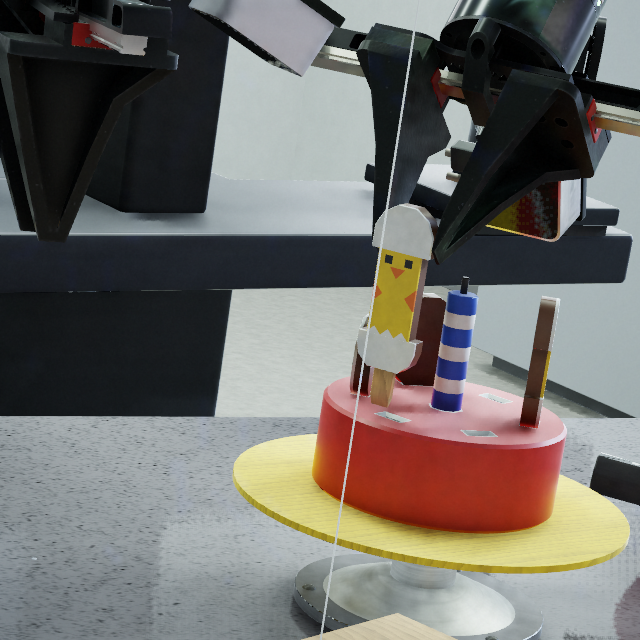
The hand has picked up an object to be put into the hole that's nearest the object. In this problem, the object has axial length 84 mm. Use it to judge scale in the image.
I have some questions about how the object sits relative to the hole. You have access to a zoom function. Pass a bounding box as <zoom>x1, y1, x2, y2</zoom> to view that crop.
<zoom>310, 310, 450, 450</zoom>
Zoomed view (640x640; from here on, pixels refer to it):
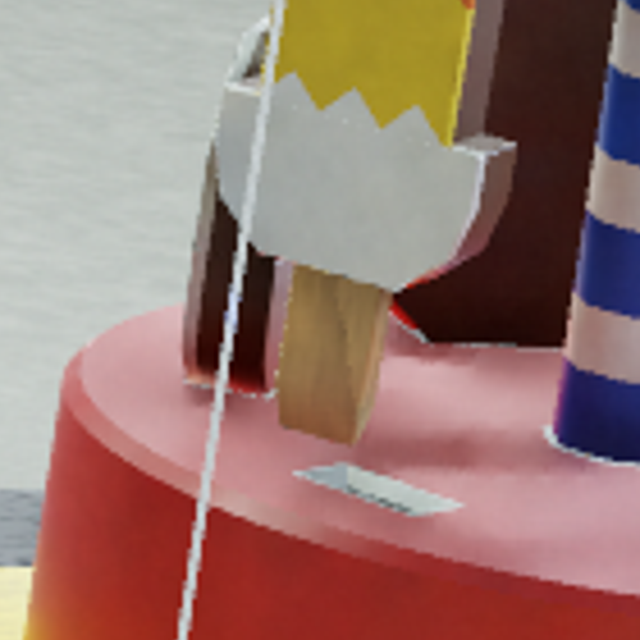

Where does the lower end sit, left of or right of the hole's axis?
Left

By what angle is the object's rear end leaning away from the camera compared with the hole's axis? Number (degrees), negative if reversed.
-1

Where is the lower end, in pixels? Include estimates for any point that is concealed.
[317, 436]

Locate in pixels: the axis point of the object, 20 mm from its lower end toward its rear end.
[352, 222]

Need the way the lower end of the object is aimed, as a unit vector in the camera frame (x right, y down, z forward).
[-0.15, 0.96, 0.23]

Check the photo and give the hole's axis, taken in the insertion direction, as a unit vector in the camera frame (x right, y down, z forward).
[-0.14, 0.96, 0.22]

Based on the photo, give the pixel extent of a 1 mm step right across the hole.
11.1

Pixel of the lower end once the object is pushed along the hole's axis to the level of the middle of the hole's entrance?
[311, 479]

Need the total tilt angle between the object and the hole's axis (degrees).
1
